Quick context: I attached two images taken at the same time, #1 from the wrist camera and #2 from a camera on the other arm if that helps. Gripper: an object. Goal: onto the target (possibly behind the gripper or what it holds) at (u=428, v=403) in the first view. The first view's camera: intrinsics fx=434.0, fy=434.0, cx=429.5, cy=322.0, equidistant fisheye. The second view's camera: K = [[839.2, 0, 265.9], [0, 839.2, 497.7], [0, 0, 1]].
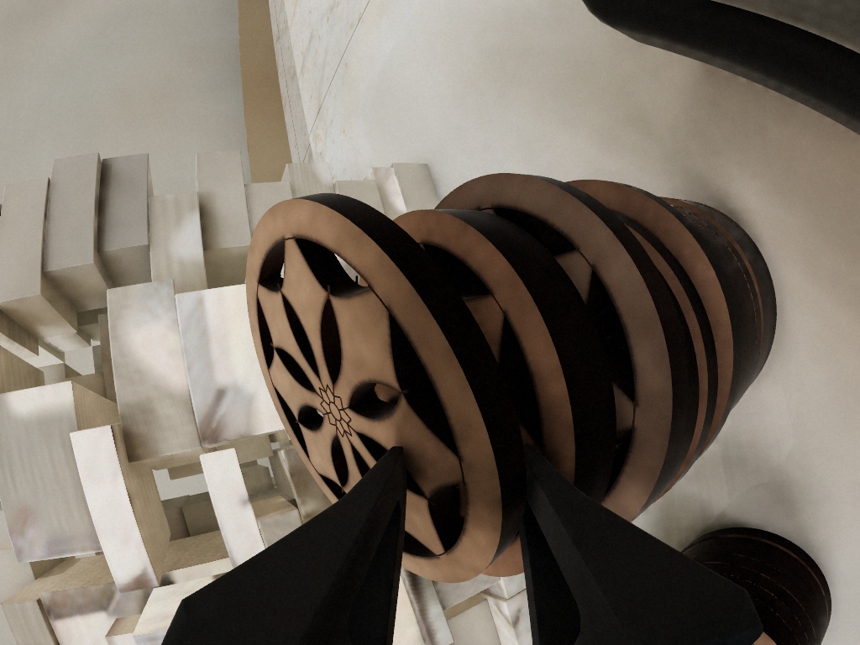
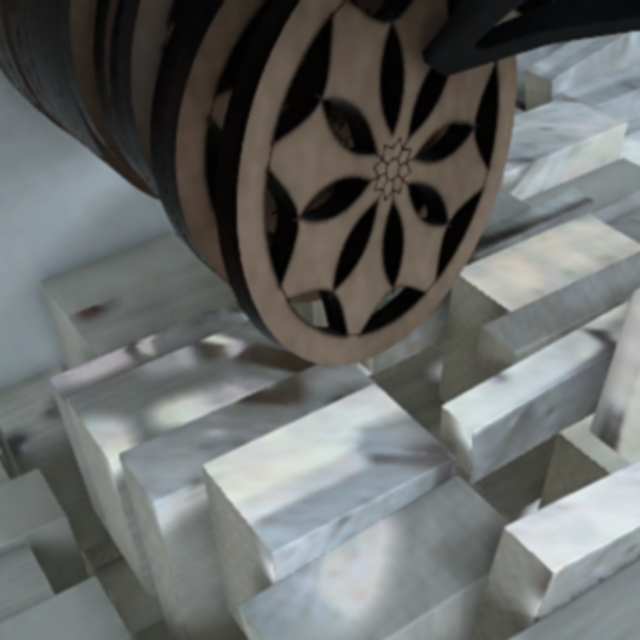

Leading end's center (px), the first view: (358, 399)
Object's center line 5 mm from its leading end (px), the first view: (346, 405)
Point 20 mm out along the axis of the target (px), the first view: (378, 417)
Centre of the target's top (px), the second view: (346, 130)
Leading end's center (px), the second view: (370, 163)
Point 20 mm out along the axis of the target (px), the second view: (380, 151)
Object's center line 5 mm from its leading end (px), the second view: (381, 166)
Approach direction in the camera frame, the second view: [-0.51, -0.62, 0.59]
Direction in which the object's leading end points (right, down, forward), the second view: [-0.68, -0.44, 0.59]
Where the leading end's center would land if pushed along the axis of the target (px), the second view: (329, 136)
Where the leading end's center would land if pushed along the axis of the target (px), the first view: (422, 383)
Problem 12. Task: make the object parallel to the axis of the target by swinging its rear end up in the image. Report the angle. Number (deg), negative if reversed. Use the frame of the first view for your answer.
12
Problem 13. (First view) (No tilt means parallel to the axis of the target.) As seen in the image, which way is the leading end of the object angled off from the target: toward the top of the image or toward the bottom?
top
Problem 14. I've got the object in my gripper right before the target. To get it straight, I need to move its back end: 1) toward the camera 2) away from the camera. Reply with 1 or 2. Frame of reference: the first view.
2
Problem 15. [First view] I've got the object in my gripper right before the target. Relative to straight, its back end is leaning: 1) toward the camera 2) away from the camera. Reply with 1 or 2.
1
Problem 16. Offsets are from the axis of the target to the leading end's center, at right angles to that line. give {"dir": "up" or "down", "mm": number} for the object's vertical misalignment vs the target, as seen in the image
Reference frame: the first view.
{"dir": "up", "mm": 8}
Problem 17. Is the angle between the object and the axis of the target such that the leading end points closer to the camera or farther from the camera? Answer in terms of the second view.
Closer
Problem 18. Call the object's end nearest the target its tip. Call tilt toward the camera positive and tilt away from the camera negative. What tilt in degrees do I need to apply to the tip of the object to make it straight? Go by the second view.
-6°
